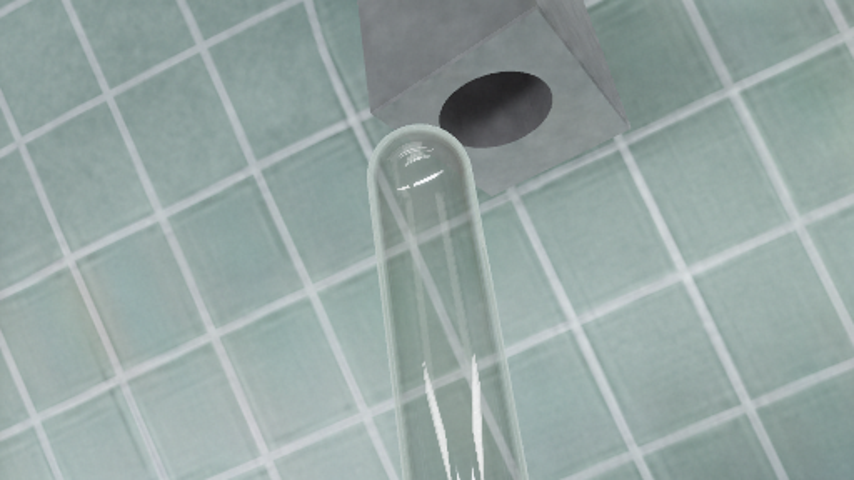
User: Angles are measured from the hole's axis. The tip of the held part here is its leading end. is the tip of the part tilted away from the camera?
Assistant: no
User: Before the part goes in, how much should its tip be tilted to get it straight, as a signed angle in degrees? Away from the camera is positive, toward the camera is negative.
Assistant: +9°
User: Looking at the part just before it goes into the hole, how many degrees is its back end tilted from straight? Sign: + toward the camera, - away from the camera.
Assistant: -9°
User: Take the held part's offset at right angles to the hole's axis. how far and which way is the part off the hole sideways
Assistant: 15.7 mm left
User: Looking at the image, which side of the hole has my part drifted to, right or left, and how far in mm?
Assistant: Left, 15.7 mm
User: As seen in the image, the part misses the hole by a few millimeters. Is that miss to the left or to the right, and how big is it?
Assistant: To the left, 15.7 mm
